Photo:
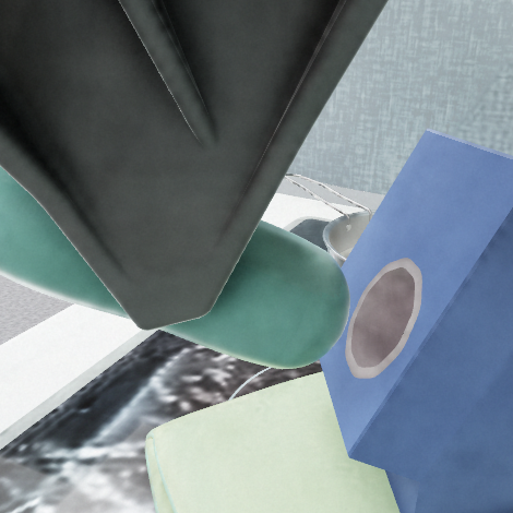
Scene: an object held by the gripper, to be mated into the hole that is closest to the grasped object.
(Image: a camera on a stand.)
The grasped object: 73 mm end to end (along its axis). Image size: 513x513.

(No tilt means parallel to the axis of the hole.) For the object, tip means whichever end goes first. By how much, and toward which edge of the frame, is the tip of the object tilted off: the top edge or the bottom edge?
2.6° toward the top edge
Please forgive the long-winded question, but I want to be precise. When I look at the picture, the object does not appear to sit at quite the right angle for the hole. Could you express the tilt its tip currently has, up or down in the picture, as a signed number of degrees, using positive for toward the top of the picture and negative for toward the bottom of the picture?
+2.6°
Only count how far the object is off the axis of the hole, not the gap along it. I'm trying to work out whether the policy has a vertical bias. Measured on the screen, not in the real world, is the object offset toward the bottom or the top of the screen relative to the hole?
Bottom
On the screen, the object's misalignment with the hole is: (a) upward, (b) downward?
(b) downward
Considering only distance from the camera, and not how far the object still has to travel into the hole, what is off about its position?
It is too close to the camera
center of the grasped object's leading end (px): (341, 323)
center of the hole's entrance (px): (381, 316)
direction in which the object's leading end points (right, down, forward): [0.86, 0.40, 0.31]
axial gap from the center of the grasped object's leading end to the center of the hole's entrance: 16.5 mm
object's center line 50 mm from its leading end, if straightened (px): (104, 217)
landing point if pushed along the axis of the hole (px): (403, 351)
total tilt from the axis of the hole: 3.2°
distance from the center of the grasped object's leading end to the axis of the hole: 17.5 mm
